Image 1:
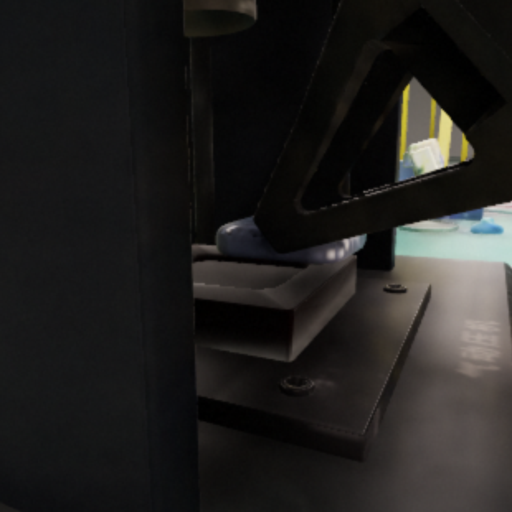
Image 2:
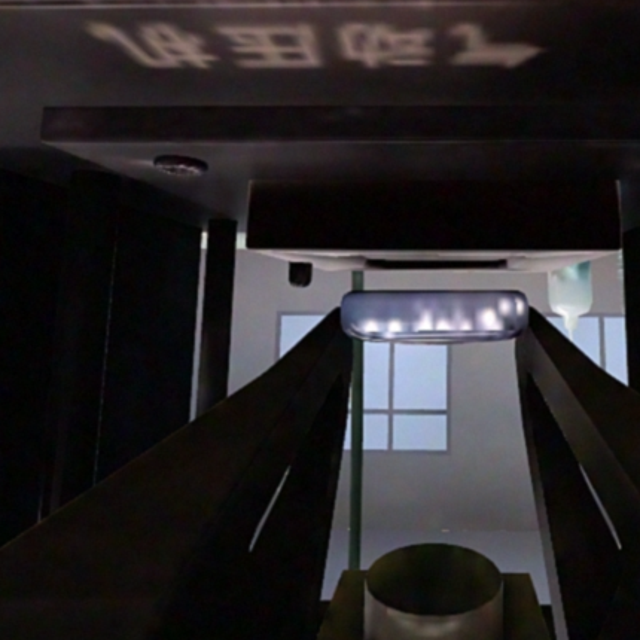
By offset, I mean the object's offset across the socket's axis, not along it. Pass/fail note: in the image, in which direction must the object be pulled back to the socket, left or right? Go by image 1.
Left

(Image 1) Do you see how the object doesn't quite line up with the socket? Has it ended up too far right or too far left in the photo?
It's ended up too far right.

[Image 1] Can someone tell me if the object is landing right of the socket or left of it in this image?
It's landing right of it.

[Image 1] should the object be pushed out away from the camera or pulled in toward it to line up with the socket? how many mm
pushed out away from the camera, 9 mm
